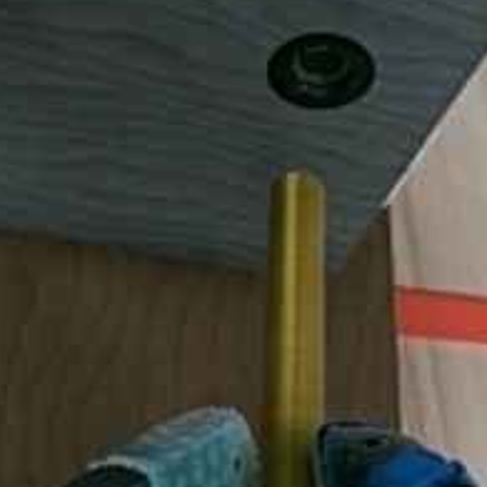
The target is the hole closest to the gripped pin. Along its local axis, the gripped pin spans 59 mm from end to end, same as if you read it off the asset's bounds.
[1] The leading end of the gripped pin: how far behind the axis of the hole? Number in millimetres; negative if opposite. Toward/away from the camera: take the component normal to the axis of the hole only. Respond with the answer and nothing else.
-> -0.1
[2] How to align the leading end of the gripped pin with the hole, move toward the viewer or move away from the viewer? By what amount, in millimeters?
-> away, 0.1 mm
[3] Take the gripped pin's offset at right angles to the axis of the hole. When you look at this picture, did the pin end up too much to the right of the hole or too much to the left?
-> left
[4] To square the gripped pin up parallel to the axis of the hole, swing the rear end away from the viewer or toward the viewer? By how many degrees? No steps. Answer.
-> away, 0.1°
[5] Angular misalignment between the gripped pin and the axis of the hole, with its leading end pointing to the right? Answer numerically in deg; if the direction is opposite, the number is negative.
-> -0.9
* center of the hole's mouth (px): (321, 72)
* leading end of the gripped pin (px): (296, 187)
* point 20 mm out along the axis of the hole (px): (318, 160)
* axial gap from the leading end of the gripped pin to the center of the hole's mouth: 25.8 mm
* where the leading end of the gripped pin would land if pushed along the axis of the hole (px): (303, 70)
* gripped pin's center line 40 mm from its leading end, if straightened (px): (286, 431)
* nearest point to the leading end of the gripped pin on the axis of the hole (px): (317, 188)
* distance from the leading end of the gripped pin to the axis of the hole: 3.0 mm
